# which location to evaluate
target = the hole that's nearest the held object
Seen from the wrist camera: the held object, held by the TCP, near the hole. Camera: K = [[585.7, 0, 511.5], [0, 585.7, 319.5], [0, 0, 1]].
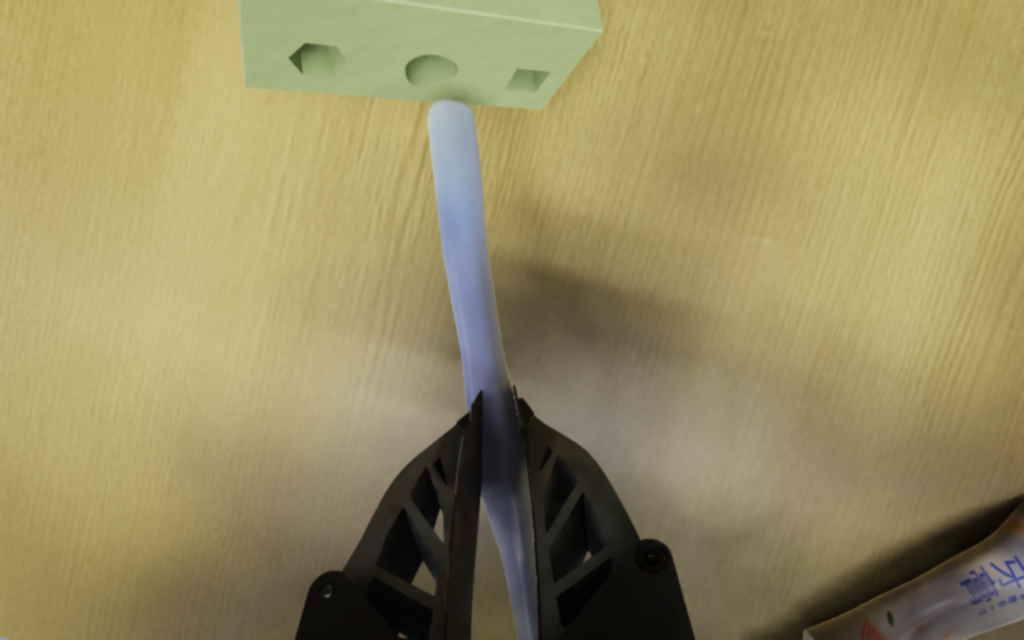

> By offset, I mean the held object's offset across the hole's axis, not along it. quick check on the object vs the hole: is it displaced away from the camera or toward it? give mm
toward the camera, 6 mm
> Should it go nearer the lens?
No
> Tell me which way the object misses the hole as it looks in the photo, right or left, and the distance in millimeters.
Right, 4 millimeters
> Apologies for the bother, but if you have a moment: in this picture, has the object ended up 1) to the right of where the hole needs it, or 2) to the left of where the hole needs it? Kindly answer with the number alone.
1
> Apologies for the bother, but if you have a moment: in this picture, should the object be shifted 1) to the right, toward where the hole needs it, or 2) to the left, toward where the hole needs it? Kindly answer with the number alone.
2
